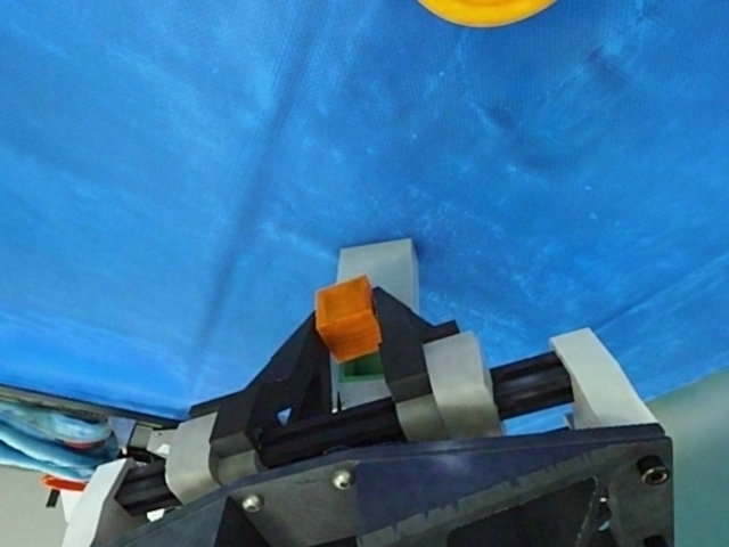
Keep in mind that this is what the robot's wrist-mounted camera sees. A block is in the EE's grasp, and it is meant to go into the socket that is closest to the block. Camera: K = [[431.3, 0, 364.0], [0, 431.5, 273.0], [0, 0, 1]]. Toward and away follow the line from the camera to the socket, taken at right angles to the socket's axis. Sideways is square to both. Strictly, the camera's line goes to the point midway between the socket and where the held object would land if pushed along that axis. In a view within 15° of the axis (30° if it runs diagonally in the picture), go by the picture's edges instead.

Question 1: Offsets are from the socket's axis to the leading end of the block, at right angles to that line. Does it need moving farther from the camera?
Yes.
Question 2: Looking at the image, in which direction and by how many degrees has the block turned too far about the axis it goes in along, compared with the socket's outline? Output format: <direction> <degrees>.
counterclockwise 12.2
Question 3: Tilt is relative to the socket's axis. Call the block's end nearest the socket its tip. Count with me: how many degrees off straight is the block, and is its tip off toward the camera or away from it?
10.4 degrees, toward the camera.
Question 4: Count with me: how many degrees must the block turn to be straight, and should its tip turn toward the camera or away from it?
10.4 degrees, away from the camera.
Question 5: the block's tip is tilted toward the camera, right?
yes
